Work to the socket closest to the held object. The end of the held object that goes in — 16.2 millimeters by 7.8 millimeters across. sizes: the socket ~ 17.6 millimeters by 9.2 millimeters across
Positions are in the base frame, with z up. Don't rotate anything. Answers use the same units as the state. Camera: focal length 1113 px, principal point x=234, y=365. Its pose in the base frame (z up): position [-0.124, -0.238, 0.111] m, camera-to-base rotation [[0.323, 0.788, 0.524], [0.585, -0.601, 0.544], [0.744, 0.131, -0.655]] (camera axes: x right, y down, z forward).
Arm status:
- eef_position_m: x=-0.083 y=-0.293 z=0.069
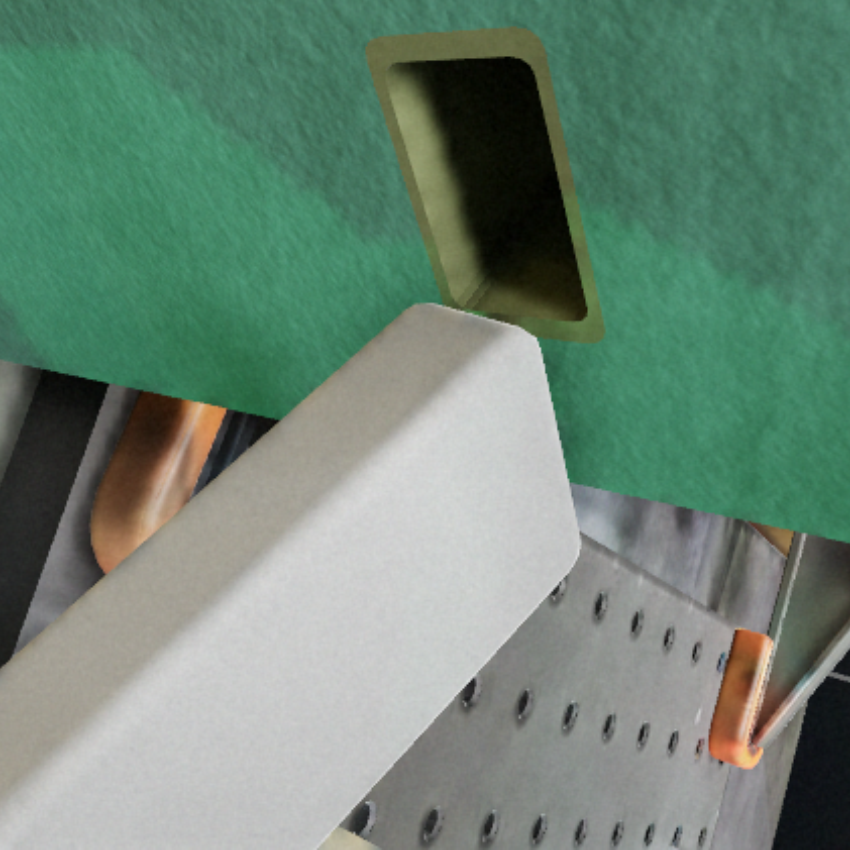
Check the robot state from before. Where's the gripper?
x=-0.083 y=-0.293 z=0.069
